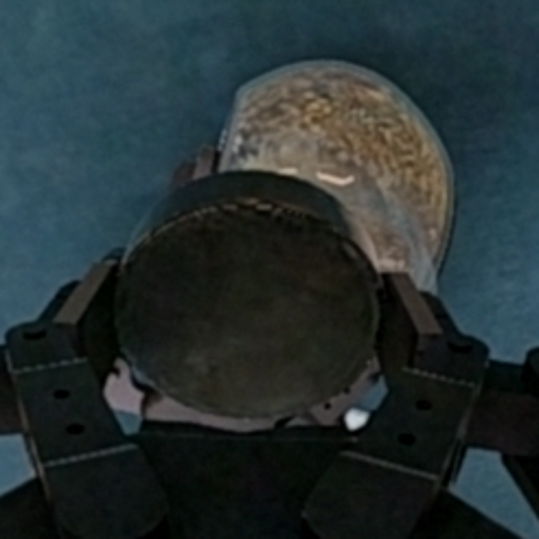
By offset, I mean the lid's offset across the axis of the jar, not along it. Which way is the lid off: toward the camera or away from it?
Toward the camera, 11.0 mm.
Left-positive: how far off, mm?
20.0 mm
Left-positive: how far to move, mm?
-20.0 mm
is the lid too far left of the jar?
yes
